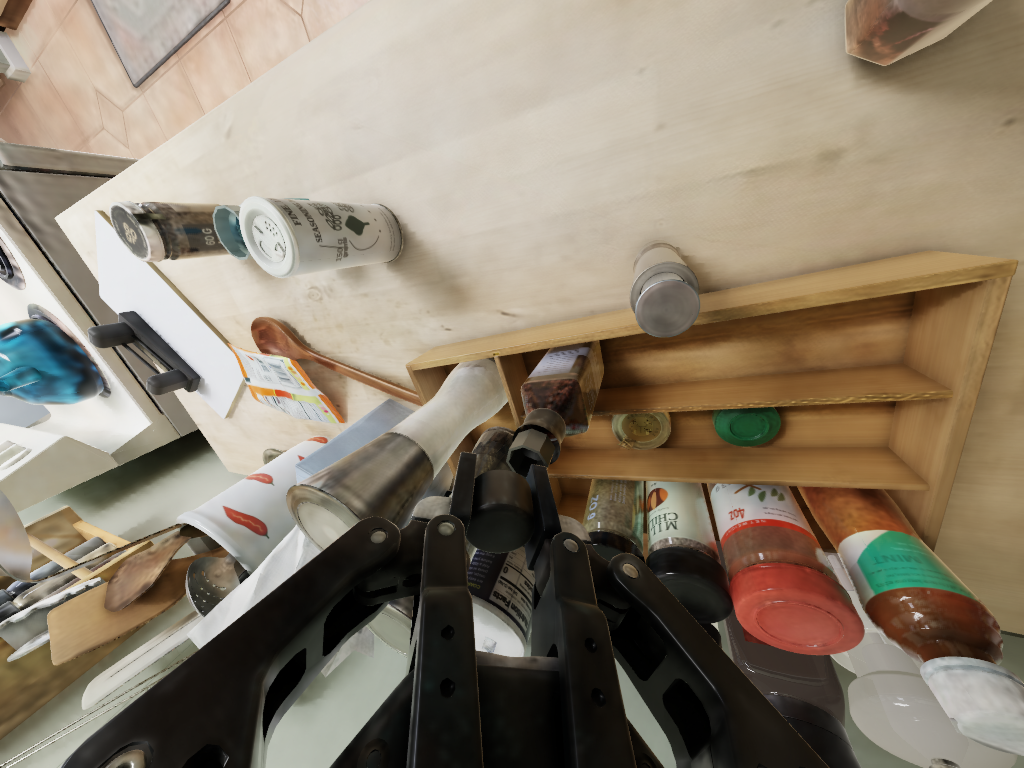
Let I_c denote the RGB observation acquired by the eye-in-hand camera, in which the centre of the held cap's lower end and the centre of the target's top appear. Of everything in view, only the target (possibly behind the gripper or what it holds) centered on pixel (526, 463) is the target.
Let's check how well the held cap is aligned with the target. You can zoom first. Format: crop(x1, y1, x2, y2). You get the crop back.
crop(420, 420, 590, 590)
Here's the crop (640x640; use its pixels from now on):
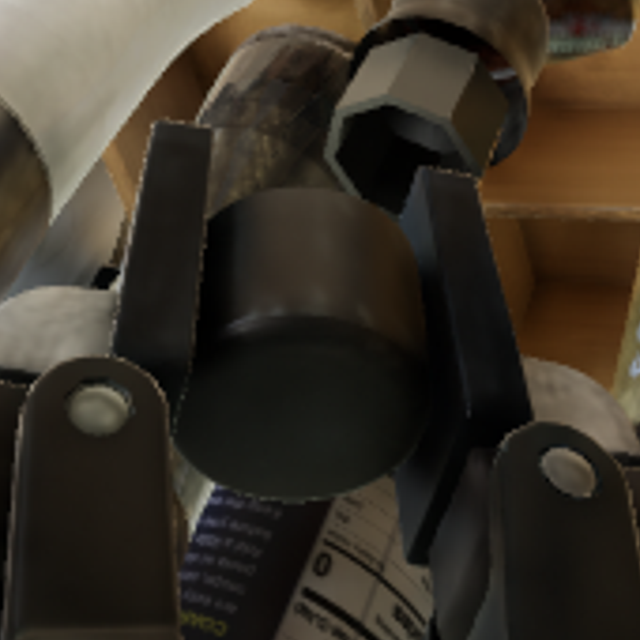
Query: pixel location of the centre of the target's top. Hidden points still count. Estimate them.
[400, 163]
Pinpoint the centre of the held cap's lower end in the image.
[299, 276]
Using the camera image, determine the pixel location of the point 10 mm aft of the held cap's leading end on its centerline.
[298, 350]
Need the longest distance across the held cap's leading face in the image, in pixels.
236
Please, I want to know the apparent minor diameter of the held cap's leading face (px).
171
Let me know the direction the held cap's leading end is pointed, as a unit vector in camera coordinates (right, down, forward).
[-0.03, -0.46, 0.89]
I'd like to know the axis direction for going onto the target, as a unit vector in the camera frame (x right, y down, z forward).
[0.36, -0.43, 0.83]
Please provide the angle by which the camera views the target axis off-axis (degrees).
45
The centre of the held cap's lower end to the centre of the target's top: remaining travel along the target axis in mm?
25 mm
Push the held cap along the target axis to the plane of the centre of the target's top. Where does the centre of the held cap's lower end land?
[373, 138]
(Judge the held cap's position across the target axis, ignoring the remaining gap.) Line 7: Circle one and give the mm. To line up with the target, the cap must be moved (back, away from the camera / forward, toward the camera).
Back, away from the camera, 2 mm
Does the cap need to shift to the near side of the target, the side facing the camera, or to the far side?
far
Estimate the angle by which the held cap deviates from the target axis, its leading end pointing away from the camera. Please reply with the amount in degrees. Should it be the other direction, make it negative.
8
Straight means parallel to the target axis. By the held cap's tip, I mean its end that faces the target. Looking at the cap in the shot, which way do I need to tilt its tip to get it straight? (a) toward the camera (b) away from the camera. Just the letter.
a
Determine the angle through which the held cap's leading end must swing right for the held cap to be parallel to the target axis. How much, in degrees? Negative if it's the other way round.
22
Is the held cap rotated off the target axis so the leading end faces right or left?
left
